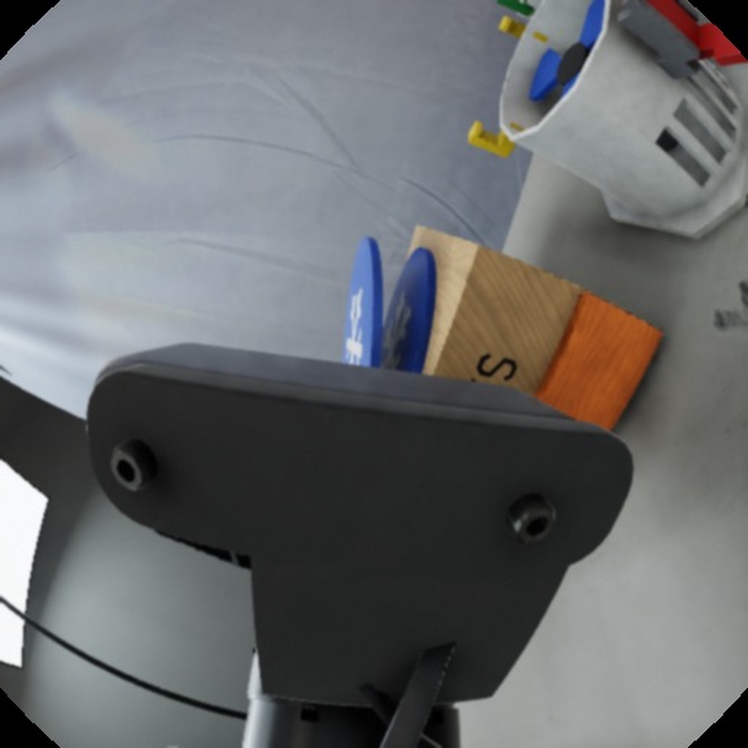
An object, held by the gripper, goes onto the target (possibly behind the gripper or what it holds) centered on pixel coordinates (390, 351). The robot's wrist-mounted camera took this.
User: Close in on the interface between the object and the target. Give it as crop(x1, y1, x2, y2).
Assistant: crop(220, 110, 680, 570)
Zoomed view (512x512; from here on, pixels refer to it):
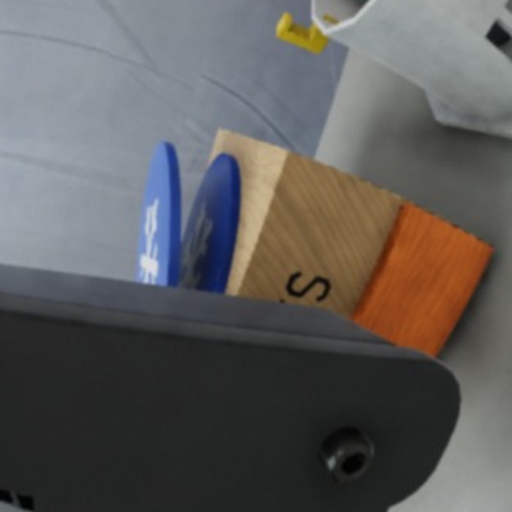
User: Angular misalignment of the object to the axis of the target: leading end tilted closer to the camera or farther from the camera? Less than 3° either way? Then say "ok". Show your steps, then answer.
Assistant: If it were straight, the object would be seen about 86° from end-on
It's seen about 82° from end-on
Its back end leans 86 - 82 = 4° closer to the camera, so its leading end points farther from the camera
Answer: farther
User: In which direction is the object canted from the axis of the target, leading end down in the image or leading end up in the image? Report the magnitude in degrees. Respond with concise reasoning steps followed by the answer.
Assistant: Leading end at (155, 264)
10 mm back along its center line: (139, 263)
If it were straight, that would be at (139, 260)
The difference has a component of 2.6 px down in the image
At about 1.63 px/mm, that's 2.6 / 1.63 = 1.6 mm
Its back end leans asin(1.6 / 10) = 9° that way, so its leading end points up in the image
Answer: 9° up
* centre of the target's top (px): (189, 269)
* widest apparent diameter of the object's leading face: 245 px
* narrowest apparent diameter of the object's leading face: 36 px
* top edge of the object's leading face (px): (164, 146)
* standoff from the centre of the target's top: 21.4 mm
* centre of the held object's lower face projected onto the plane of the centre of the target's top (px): (189, 272)
